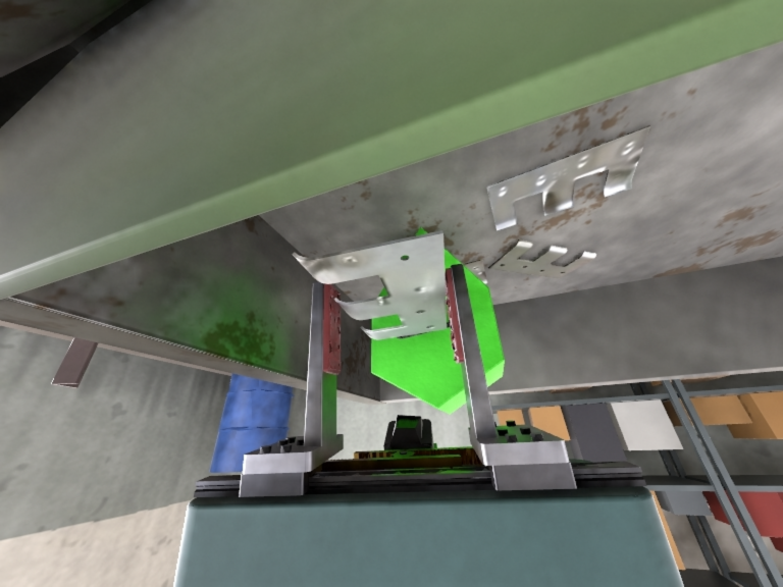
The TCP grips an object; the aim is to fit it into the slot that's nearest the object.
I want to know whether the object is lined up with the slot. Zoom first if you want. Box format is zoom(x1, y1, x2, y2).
zoom(230, 170, 540, 480)
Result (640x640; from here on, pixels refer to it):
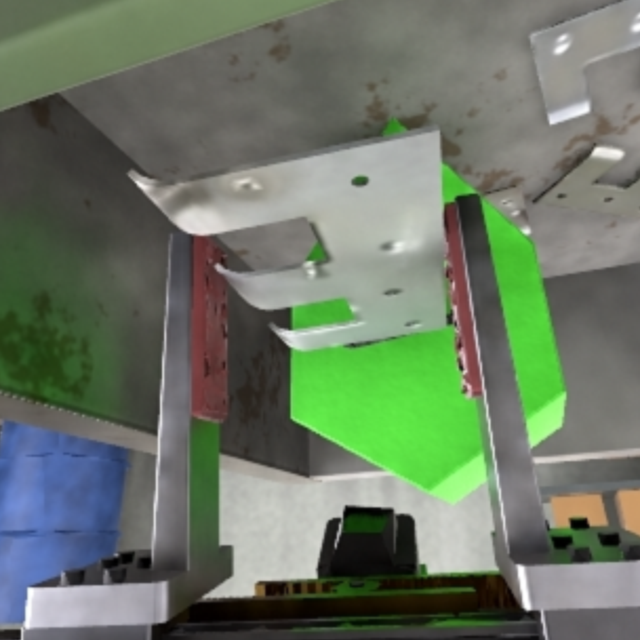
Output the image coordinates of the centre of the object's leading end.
(363, 338)
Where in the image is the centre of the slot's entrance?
(412, 329)
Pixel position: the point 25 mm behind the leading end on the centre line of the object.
(351, 312)
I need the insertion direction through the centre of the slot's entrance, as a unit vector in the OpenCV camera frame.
[0.32, 0.43, 0.84]
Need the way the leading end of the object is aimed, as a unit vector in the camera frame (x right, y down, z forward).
[0.19, 0.42, 0.89]
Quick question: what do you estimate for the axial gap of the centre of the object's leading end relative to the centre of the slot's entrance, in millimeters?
25 mm
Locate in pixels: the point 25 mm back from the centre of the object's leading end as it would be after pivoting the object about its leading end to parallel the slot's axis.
(339, 310)
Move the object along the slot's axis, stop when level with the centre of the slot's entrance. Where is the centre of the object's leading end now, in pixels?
(383, 360)
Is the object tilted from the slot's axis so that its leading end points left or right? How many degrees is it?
Left, 8 degrees
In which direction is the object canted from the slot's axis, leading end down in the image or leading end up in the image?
Up
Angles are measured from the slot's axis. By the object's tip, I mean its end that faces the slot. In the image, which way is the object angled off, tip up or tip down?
Tip up
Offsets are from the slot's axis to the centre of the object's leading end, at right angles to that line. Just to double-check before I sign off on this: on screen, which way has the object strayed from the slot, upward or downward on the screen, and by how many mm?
Downward, 10 mm
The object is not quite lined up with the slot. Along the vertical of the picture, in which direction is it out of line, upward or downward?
Downward
